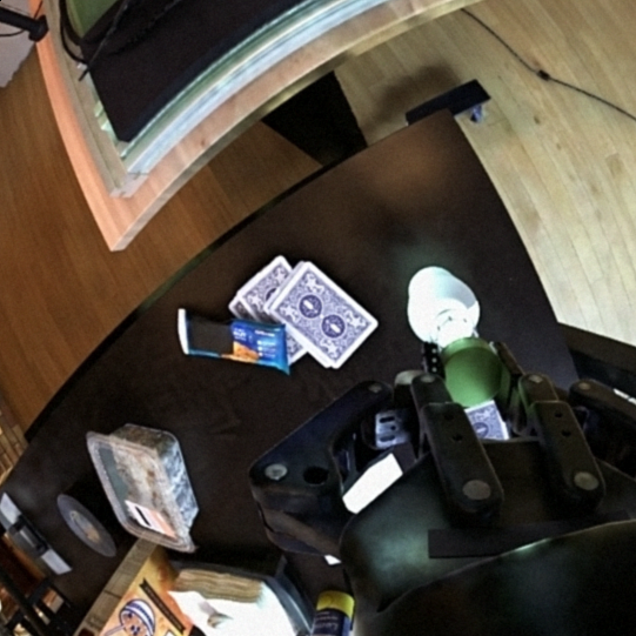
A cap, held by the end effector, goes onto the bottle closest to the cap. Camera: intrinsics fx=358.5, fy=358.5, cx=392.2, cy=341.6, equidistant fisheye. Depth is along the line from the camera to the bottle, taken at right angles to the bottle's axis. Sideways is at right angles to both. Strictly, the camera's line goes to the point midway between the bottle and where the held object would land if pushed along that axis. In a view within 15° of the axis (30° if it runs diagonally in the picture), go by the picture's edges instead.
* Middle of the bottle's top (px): (457, 340)
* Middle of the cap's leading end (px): (466, 365)
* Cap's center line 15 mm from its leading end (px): (472, 377)
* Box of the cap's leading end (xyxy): [436, 335, 495, 392]
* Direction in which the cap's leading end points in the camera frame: [0.03, -0.29, 0.96]
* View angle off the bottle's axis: 19°
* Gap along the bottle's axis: 24 mm
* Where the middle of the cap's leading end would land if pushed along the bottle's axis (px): (458, 348)
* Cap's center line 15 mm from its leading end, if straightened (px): (472, 378)

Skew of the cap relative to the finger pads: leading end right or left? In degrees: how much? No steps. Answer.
0°

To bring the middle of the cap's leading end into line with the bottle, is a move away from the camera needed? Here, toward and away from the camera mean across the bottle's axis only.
No

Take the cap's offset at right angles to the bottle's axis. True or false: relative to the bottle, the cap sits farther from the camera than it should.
True
